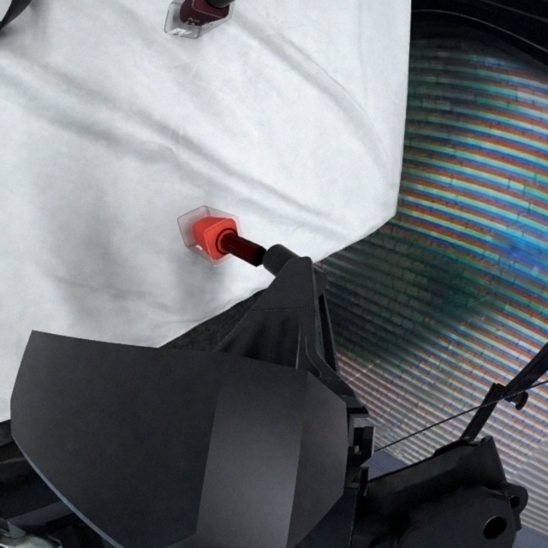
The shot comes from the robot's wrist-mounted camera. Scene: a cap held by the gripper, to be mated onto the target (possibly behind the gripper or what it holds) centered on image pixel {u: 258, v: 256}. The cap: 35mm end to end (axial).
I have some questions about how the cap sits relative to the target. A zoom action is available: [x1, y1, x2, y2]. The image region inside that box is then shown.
[200, 200, 300, 300]
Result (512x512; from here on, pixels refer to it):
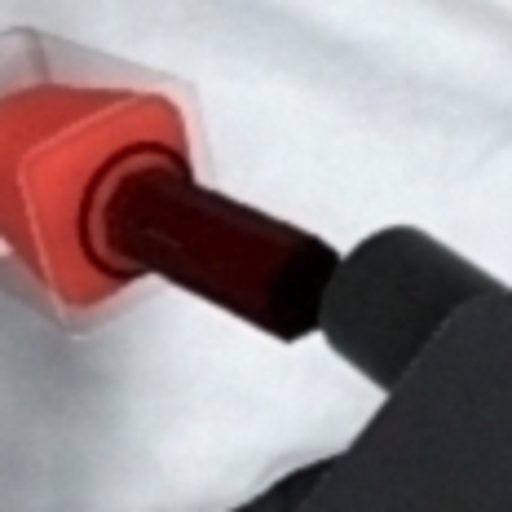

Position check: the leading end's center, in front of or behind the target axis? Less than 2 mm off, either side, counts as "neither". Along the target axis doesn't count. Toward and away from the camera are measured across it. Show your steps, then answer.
Leading end at [381, 293], target at [301, 289]
Gap along the axis ≈ 6.3 mm
Pushed straight on, it lands at [343, 275]
Its miss has a component of 31.8 px away from the viewer
Scale that way ≈ 6.15 px/mm
Offset = 31.8 / 6.15 = 5.2 mm
=> Behind

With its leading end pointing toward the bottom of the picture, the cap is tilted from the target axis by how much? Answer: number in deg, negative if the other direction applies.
-8

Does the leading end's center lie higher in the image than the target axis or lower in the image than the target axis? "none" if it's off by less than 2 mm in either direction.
Higher

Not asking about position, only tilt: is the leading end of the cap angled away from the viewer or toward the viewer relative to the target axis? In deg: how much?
Away, 2°
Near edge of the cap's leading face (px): [332, 269]
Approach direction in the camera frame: [-0.68, -0.35, 0.64]
